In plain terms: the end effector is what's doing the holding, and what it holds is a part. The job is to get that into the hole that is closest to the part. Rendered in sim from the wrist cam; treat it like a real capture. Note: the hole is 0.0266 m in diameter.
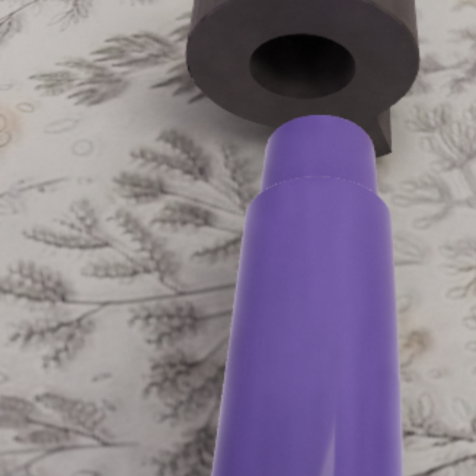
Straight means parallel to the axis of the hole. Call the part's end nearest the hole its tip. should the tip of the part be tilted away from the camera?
no

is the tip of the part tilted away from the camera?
yes

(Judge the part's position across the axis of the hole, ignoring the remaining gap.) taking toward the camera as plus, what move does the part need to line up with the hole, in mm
-2 mm

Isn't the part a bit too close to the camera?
Yes

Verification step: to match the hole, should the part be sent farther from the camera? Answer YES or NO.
YES

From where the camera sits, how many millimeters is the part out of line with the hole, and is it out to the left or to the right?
5 mm, to the right
